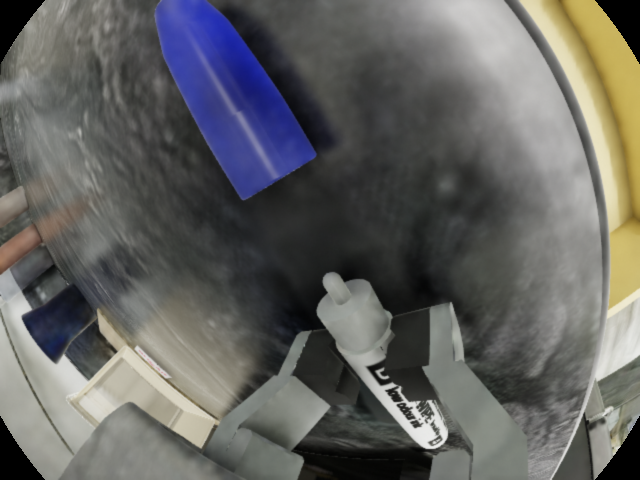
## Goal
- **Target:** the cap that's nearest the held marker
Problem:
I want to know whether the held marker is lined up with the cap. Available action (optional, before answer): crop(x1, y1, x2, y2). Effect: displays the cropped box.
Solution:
crop(180, 110, 470, 400)
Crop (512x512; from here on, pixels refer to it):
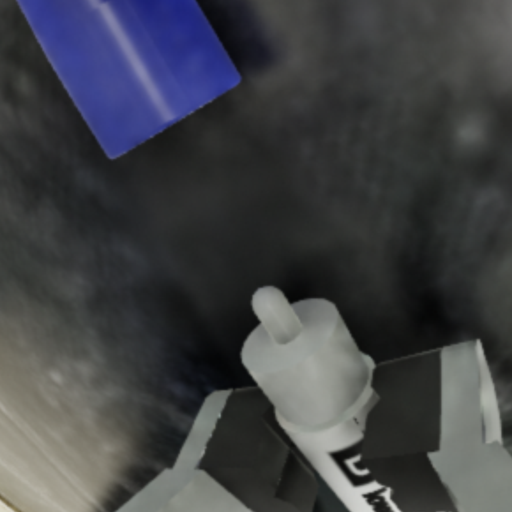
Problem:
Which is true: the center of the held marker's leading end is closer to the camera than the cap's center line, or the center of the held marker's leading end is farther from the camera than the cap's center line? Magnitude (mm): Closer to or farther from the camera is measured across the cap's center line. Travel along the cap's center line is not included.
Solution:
Hard to tell from this view: somewhere between 25.0 mm closer and 1.0 mm farther. A closer look or another angle would help.
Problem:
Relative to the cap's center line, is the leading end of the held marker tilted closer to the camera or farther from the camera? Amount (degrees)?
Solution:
1° farther
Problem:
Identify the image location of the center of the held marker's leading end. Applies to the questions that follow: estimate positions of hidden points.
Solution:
[260, 289]
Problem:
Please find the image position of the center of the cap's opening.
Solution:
[176, 119]
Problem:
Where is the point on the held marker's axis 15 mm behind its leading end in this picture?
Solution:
[314, 373]
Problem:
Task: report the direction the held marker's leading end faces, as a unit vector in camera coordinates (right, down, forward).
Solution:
[-0.50, -0.82, -0.29]
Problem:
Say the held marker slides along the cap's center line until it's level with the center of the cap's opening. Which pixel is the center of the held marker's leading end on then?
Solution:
[160, 129]
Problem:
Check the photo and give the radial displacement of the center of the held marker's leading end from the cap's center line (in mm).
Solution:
4.6
